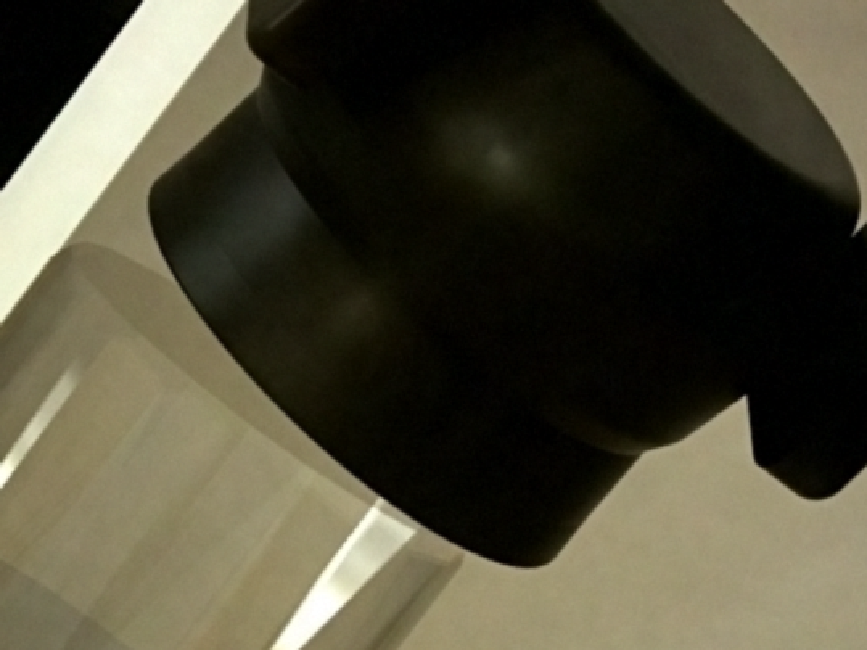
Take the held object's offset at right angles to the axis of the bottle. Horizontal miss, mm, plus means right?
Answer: 4.7 mm

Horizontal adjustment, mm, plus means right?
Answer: -4.7 mm

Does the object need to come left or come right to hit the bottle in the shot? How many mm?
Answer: Left, 4.7 mm

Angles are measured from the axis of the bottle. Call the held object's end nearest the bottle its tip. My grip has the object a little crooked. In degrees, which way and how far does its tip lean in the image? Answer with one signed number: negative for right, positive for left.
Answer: 6°

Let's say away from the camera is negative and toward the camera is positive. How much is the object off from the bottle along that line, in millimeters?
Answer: -2.8 mm

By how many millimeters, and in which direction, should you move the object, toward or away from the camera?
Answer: 2.8 mm toward the camera

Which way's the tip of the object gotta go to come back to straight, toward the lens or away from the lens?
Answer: Toward

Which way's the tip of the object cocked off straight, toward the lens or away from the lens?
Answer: Away
